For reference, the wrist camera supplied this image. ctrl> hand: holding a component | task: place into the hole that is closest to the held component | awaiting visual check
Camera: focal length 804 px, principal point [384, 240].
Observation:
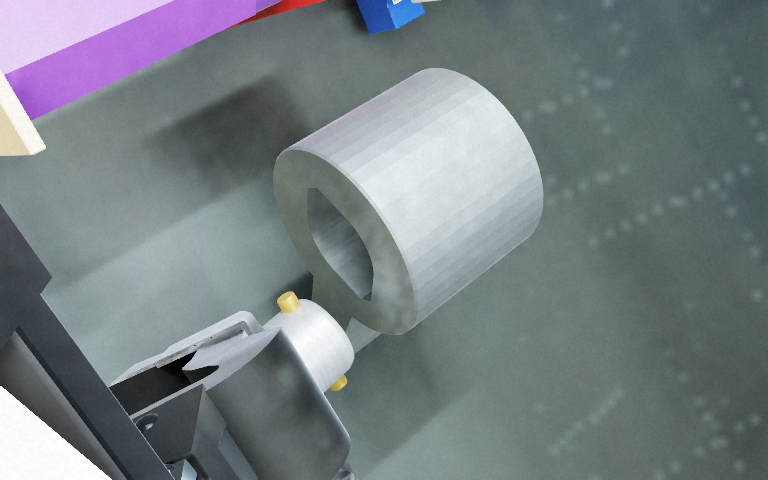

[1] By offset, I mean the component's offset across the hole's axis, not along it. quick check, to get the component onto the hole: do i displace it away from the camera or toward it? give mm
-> toward the camera, 12.5 mm
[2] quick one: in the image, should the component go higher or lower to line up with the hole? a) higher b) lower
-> a
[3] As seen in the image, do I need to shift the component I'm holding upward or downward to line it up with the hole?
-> upward
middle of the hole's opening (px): [339, 245]
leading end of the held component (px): [325, 330]
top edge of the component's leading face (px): [298, 297]
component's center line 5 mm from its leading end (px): [309, 344]
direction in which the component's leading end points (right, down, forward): [0.68, -0.57, 0.46]
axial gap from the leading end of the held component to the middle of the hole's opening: 9.1 mm
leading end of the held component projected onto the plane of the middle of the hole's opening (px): [356, 308]
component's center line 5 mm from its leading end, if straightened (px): [308, 343]
